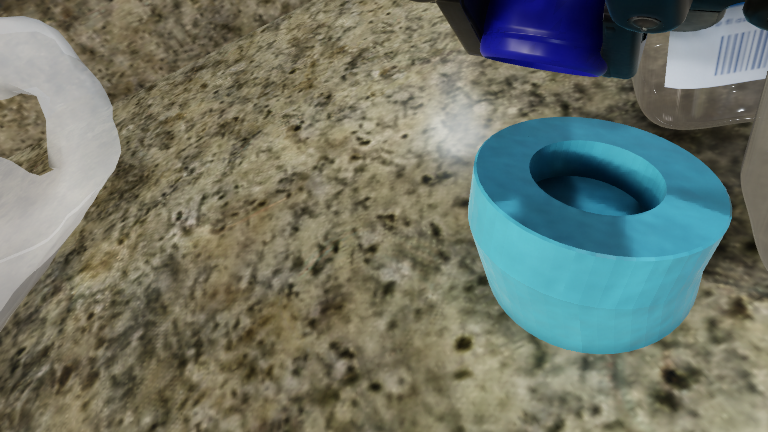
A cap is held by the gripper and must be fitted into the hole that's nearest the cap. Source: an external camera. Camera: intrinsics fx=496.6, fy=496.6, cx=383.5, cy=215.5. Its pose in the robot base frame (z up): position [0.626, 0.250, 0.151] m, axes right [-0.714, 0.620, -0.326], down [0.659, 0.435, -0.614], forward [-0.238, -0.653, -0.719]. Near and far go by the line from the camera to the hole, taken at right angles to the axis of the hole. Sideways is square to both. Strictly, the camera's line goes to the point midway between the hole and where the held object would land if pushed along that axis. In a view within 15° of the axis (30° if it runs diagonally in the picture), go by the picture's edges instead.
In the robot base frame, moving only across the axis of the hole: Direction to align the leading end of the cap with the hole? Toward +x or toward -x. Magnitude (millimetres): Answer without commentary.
13.9 mm -x
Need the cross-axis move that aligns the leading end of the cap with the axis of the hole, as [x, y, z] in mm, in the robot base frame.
[-13.9, 14.8, -6.4]
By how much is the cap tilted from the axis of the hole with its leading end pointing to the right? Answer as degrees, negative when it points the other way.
-1
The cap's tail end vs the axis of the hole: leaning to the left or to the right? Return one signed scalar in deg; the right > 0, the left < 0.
1
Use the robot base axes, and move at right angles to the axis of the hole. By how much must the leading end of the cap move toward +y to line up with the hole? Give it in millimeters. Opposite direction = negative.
14.8
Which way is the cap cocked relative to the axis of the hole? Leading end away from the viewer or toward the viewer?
Toward
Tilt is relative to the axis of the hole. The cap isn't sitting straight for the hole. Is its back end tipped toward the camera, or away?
Away
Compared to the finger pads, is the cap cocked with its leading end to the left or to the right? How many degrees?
0°
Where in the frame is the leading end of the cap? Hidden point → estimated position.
(539, 66)
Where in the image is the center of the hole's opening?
(595, 174)
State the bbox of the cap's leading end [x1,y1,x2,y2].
[478, 55, 604, 78]
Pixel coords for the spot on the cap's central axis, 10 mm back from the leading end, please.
(550, 24)
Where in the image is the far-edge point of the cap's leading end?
(542, 70)
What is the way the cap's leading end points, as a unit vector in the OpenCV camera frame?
[-0.17, 0.94, 0.29]
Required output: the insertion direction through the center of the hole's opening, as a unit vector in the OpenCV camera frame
[0.01, 0.77, 0.64]
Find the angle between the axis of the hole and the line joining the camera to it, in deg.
58
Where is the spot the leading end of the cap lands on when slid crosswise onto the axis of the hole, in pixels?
(629, 69)
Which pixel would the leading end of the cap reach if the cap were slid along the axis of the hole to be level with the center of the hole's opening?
(518, 170)
